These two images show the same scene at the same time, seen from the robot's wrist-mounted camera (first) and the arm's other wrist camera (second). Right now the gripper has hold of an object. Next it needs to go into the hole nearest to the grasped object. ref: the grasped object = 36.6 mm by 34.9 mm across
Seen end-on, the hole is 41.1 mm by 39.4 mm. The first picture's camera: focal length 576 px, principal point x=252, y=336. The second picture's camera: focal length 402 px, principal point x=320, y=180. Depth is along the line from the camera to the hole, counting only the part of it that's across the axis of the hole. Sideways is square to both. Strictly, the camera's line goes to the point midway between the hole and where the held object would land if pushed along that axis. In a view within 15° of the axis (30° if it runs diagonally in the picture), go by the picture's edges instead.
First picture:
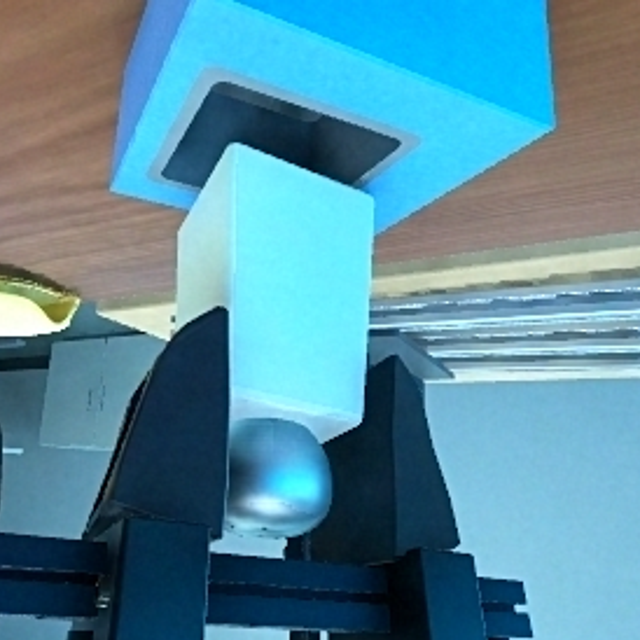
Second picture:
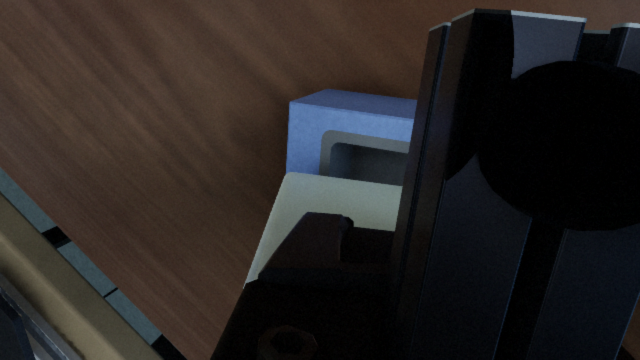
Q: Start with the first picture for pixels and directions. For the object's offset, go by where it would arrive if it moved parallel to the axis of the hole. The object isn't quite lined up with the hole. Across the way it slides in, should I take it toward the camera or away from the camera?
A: toward
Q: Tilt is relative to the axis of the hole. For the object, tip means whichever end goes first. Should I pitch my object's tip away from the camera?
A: No.
